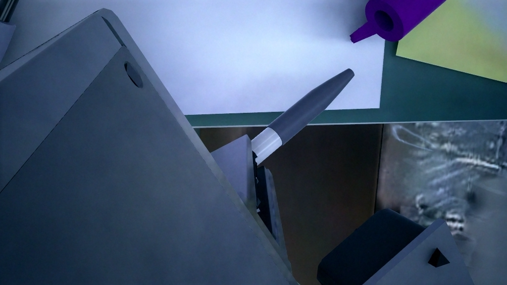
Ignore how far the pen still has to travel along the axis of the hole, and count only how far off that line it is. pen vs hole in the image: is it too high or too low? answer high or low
low

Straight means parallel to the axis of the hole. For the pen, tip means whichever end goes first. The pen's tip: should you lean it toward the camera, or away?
toward

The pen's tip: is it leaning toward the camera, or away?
away

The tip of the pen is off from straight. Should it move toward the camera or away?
toward
